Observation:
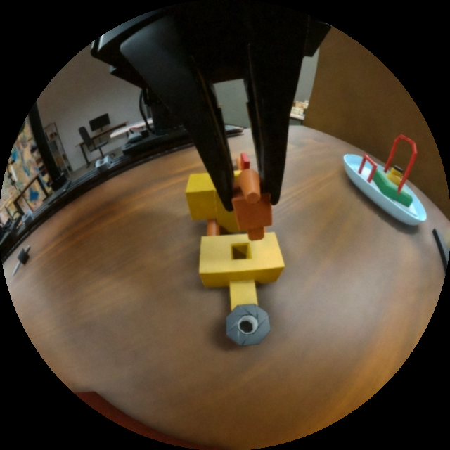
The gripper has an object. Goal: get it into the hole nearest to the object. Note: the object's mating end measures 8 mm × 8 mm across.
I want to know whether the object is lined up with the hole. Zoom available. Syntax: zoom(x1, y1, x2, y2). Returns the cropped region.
zoom(210, 180, 310, 280)
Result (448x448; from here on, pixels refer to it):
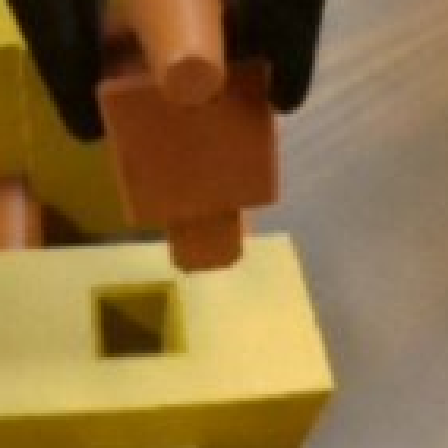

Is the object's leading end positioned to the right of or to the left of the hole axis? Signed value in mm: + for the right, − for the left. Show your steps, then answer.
Leading end at (206, 254), hole at (137, 319)
Gap along the axis ≈ 6.4 mm
Pushed straight in, it lands at (200, 287)
Its miss has a component of 57.6 px to the right
Scale that way ≈ 8.18 px/mm
Offset = 57.6 / 8.18 = 7.0 mm
Answer: +7.0

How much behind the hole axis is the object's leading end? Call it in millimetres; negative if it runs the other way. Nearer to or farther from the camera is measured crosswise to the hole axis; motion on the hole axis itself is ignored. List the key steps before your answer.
Leading end at (206, 254), hole at (137, 319)
Gap along the axis ≈ 6.4 mm
Pushed straight in, it lands at (200, 287)
Its miss has a component of 39.8 px away from the viewer
Scale that way ≈ 6.65 px/mm
Offset = 39.8 / 6.65 = 6.0 mm
Answer: +6.0

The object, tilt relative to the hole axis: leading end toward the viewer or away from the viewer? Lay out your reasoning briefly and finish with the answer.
If it were straight, the object would be seen about 40° from end-on
It's seen about 42° from end-on
Its top leans 42 - 40 = 2° away from the viewer, so its leading end points toward the viewer
Answer: Toward

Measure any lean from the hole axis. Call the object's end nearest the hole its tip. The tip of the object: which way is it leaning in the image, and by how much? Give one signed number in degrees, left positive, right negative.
-11°

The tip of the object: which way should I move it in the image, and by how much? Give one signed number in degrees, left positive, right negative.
11°
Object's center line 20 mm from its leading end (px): (188, 117)
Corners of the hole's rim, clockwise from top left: (94, 289), (172, 284), (183, 350), (100, 356)
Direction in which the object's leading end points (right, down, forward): [0.22, 0.72, 0.66]
